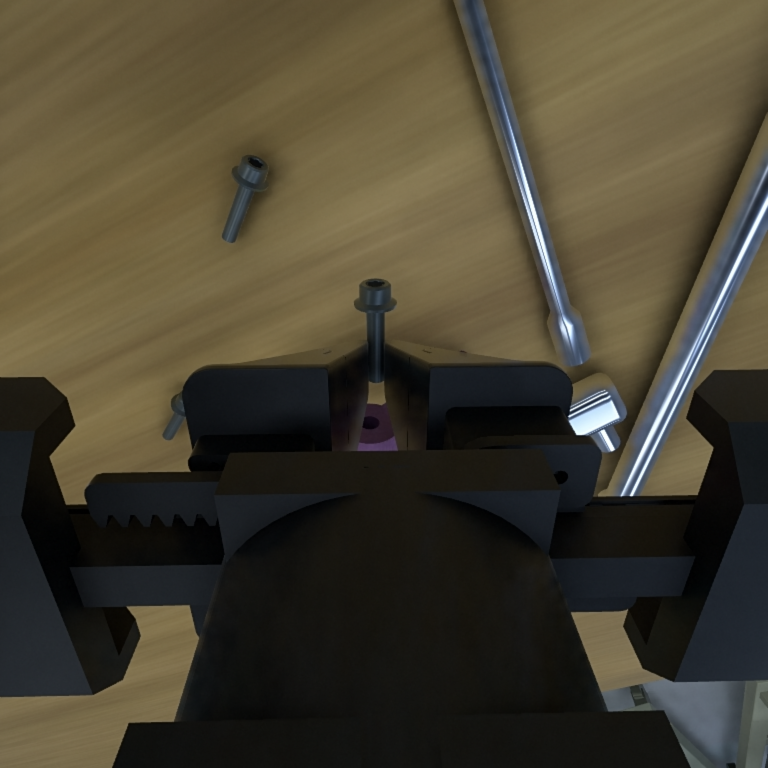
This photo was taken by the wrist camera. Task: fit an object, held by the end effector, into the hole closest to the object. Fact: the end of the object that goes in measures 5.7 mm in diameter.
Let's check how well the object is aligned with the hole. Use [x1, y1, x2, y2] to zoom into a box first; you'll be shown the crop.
[250, 260, 510, 520]
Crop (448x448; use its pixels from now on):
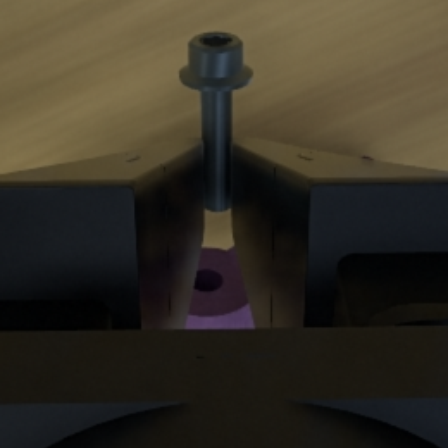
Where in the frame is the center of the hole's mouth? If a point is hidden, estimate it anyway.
(206, 280)
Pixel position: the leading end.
(217, 205)
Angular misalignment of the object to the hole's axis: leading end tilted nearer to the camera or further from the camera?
Nearer
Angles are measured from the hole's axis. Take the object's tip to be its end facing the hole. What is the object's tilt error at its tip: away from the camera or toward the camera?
The tip is off by 6° toward the camera.
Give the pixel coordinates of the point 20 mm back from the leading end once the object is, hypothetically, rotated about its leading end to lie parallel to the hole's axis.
(220, 114)
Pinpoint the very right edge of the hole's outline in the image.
(223, 280)
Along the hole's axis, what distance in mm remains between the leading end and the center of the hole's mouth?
25.1 mm
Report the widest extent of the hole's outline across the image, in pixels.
35
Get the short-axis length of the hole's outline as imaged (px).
23
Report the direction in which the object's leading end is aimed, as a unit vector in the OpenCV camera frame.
[0.01, 0.86, 0.51]
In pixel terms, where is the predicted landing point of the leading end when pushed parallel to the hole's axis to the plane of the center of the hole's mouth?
(214, 302)
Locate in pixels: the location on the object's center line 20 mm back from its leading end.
(216, 108)
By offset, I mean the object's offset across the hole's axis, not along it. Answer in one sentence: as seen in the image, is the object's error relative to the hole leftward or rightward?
Its error is rightward.
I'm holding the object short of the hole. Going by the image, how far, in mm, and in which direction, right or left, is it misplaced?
1.9 mm, right
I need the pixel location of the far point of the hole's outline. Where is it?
(206, 269)
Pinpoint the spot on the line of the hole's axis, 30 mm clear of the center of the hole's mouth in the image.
(209, 162)
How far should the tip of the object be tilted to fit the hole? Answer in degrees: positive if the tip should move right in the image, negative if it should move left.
-2°
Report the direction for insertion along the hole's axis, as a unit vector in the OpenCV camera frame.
[-0.03, 0.80, 0.60]
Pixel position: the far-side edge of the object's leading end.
(218, 198)
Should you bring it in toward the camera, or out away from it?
Out away from it
